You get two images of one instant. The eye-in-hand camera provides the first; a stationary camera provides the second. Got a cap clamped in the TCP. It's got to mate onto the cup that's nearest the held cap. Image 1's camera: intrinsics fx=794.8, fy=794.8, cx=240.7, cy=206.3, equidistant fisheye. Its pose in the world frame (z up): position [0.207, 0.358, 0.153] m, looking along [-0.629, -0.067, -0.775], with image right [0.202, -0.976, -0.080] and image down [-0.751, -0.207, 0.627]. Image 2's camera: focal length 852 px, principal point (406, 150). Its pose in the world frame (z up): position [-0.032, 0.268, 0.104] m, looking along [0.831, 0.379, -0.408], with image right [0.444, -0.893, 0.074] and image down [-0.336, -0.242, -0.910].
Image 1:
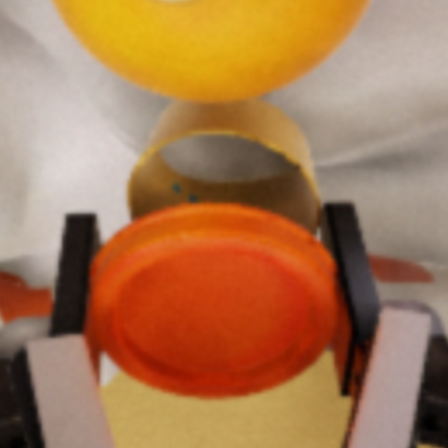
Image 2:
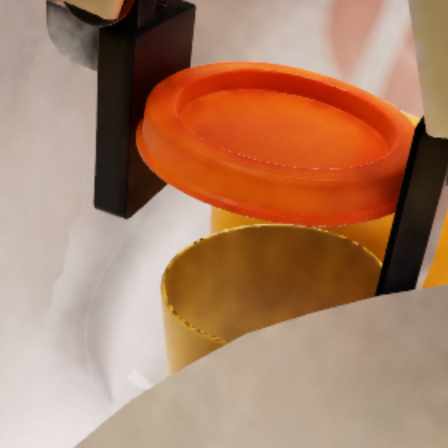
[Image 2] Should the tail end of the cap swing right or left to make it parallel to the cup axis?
left

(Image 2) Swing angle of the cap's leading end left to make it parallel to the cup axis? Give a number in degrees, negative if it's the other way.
-7

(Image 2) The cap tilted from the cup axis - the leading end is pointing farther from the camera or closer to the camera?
farther

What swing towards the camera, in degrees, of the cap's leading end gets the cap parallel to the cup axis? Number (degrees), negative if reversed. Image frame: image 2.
2
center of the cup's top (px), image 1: (223, 210)
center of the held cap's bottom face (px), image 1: (214, 297)
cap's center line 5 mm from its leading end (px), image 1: (214, 315)
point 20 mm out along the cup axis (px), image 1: (214, 269)
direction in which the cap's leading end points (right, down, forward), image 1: [-0.04, -0.62, 0.79]
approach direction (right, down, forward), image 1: [0.08, -0.63, 0.77]
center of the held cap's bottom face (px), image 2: (283, 152)
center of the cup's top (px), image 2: (278, 278)
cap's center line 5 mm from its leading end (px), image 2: (286, 127)
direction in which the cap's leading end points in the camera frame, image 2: [-0.19, 0.89, 0.41]
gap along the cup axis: 2.81 cm
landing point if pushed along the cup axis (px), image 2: (280, 280)
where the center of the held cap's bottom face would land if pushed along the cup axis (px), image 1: (226, 212)
